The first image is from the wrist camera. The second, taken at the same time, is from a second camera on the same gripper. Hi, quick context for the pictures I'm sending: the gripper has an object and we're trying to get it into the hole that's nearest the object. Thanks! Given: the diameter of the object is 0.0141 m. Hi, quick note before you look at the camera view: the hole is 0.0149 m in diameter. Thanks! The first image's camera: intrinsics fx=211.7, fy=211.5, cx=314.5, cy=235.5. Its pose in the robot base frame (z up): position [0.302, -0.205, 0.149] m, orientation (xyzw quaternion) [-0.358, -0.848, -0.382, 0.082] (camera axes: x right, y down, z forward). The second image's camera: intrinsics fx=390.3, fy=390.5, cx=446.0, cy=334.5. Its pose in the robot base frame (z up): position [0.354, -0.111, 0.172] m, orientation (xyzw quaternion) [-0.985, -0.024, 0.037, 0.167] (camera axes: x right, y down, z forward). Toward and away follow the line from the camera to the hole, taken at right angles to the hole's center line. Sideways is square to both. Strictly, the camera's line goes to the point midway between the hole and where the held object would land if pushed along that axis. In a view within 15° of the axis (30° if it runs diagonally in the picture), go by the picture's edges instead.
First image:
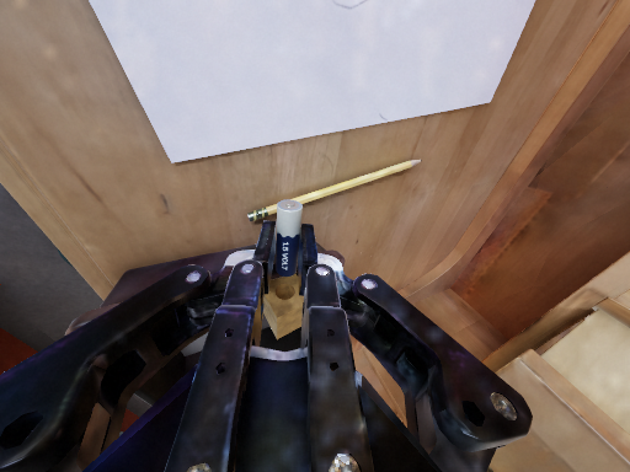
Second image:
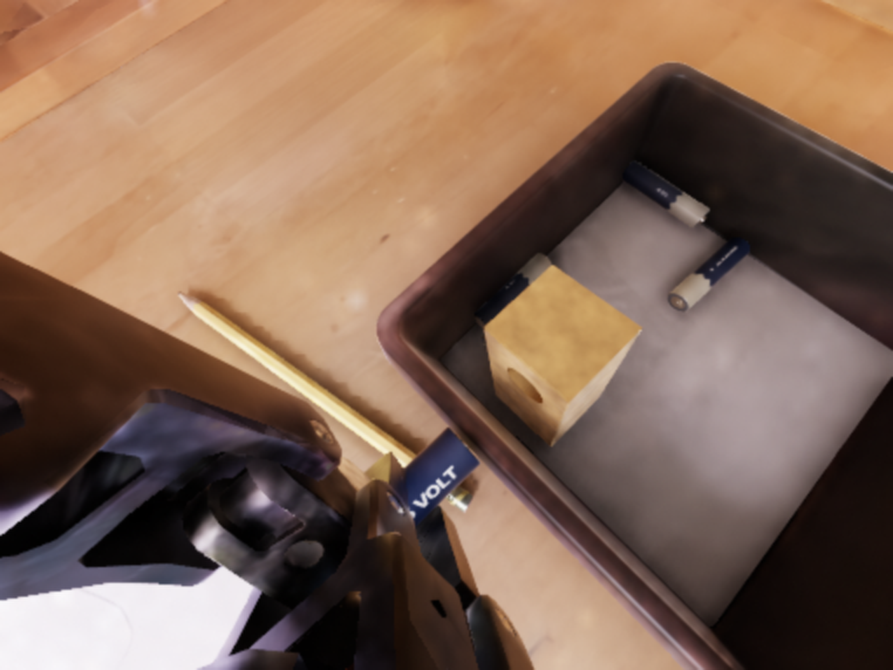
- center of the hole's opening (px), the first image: (285, 291)
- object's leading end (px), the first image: (286, 269)
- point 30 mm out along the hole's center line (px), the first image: (286, 263)
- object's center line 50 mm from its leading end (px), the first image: (289, 203)
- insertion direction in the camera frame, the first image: [-0.11, 0.79, 0.60]
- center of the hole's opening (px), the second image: (524, 385)
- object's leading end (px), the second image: (464, 444)
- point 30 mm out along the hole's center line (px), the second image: (453, 454)
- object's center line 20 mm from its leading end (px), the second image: (413, 493)
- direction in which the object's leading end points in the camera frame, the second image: [0.74, -0.66, 0.14]
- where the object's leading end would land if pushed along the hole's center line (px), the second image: (525, 384)
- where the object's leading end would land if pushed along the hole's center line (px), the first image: (285, 293)
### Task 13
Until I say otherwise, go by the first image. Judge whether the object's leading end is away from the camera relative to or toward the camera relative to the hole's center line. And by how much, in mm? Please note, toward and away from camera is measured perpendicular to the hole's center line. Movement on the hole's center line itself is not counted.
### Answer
toward, 2 mm
